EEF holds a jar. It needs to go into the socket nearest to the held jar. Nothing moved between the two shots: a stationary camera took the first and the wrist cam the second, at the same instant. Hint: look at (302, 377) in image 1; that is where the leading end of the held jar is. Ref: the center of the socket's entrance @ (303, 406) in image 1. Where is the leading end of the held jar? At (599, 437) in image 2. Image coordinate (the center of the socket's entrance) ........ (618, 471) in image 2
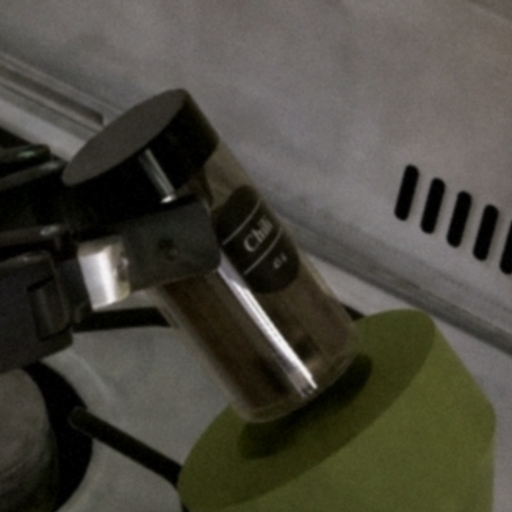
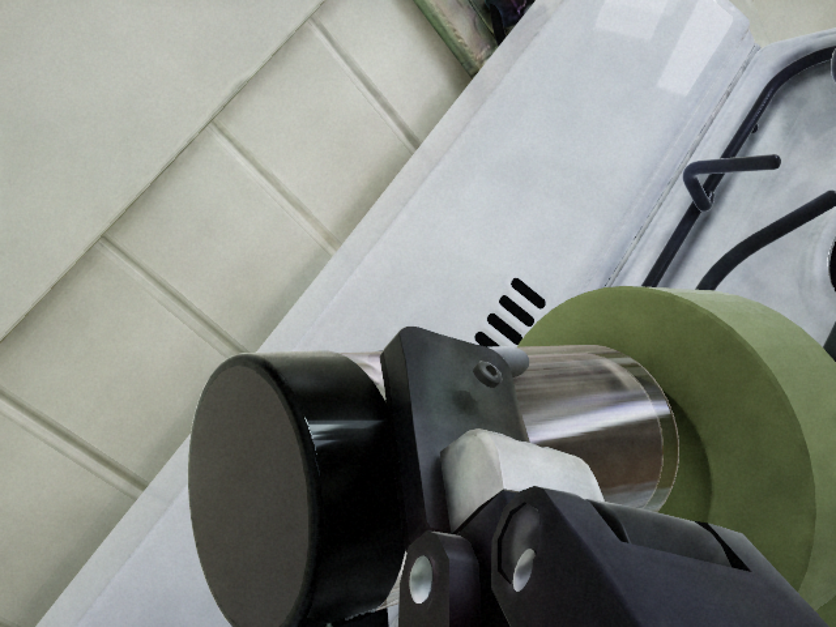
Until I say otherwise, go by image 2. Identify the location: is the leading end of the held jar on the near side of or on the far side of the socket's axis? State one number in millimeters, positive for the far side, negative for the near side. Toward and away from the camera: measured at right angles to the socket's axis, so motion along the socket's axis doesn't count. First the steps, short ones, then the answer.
Image 2: leading end at (599, 437), socket at (618, 471)
Image 1: leading end at (302, 377), socket at (303, 406)
Let g be the gap along the axis, d the offset away from image 2's camera, and s the offset downward in image 2
s ≈ -8.8 mm
In image 2 it looks 2.2 mm out along the axis: 0.6 g + 0.8 d + 0.03 s = 2.2
In image 1 it looks 6.9 mm out along the axis: 0.94 g + 0.28 d + 0.19 s = 6.9
Solving: g = 10.6 mm, d = -4.8 mm
Final answer: -4.8

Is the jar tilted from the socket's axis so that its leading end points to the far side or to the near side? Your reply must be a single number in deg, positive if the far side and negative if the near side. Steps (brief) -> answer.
If it were straight, the jar would be seen about 38° from end-on
It's seen about 37° from end-on
Its tail end leans 38 - 37 = 1° to the near side, so its leading end points to the far side
Final answer: 1
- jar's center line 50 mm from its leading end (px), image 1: (206, 246)
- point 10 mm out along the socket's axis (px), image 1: (285, 380)
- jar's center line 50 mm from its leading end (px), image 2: (440, 463)
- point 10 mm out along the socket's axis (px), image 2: (593, 476)
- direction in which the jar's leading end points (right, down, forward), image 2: [0.77, 0.01, 0.64]
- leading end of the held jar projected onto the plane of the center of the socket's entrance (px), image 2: (625, 432)
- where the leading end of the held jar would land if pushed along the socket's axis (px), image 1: (322, 405)
